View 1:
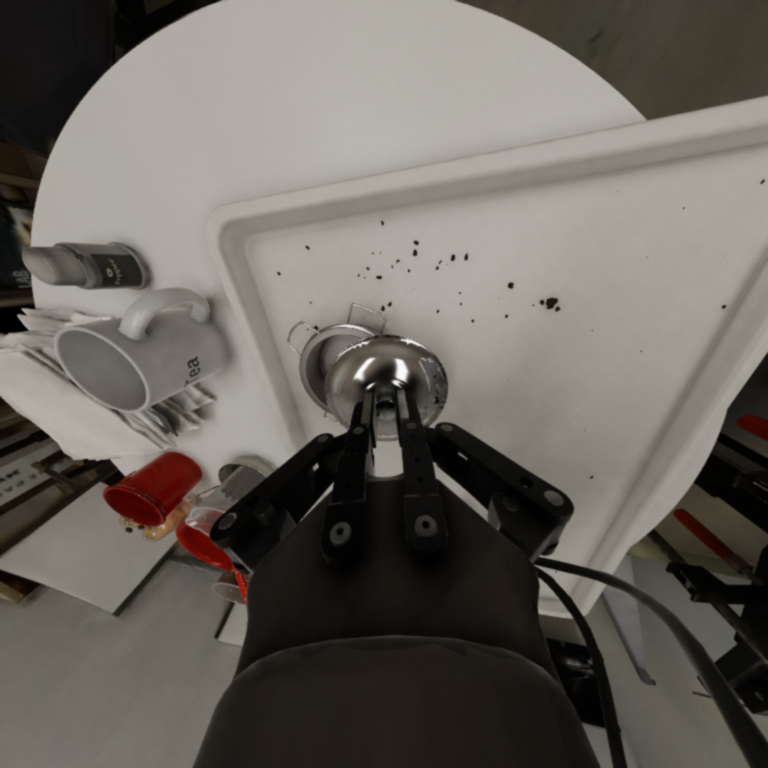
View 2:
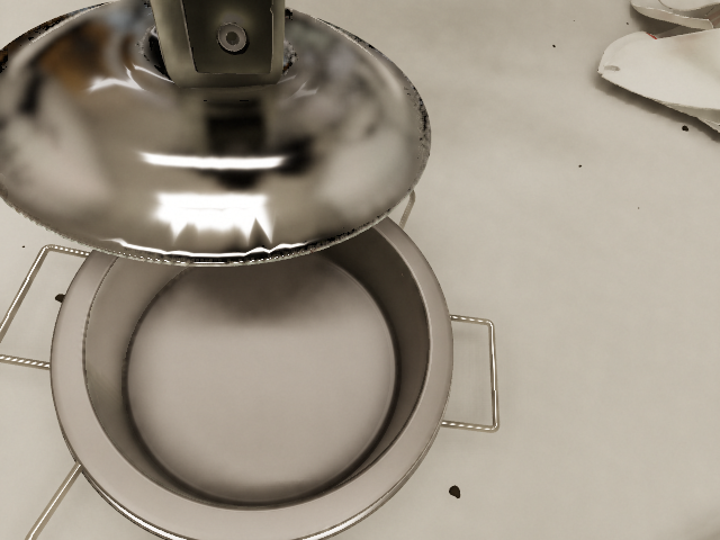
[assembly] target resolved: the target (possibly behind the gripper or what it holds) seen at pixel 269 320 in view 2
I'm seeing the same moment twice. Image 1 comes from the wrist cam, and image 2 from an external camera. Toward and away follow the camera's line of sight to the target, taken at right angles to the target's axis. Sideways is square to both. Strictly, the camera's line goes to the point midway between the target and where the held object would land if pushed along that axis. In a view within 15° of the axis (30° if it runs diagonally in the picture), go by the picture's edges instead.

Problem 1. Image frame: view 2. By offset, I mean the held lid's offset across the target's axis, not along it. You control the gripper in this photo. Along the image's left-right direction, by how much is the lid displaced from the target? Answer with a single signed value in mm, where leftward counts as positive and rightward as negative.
+7.9 mm
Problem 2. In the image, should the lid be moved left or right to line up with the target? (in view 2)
Right
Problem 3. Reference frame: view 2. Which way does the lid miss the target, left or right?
left
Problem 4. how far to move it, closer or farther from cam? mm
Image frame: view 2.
closer, 41.0 mm
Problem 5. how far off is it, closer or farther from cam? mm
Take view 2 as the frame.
farther, 41.0 mm
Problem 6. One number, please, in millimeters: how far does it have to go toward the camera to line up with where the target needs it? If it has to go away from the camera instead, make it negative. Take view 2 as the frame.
+41.0 mm
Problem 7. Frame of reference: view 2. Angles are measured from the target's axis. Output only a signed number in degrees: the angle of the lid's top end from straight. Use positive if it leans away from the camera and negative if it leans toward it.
8
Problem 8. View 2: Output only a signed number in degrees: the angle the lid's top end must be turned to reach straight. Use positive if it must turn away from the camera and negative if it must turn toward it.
-8
